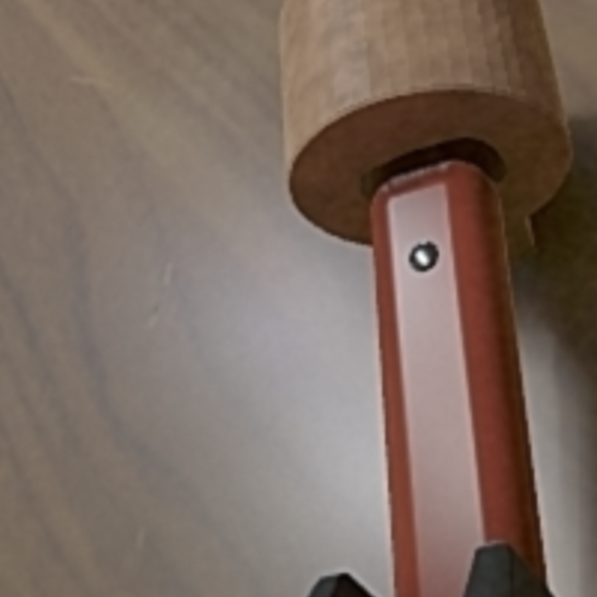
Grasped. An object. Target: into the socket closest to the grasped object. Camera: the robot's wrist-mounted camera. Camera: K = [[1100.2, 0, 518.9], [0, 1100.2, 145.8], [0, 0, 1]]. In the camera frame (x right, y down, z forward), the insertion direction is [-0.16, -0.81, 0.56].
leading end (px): x=432, y=174
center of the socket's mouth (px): x=432, y=177
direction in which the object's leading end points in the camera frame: [-0.12, -0.88, 0.46]
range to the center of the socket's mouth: 15.4 cm
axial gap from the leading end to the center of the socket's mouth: 1.1 mm
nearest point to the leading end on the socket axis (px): x=433, y=184
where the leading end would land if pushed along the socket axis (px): x=432, y=168

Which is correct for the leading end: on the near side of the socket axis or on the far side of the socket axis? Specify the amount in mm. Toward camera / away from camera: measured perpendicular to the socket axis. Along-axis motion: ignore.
near side, 2.3 mm

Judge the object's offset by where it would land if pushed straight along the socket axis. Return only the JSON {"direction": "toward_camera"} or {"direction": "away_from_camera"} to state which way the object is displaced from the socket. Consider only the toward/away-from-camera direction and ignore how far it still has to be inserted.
{"direction": "toward_camera"}

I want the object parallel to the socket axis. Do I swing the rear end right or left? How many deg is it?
right, 2°

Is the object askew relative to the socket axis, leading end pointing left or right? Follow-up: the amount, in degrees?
right, 2°

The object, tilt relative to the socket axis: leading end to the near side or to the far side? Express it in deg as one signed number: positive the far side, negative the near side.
-7

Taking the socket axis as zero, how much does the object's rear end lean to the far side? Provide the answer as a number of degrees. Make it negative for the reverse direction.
7
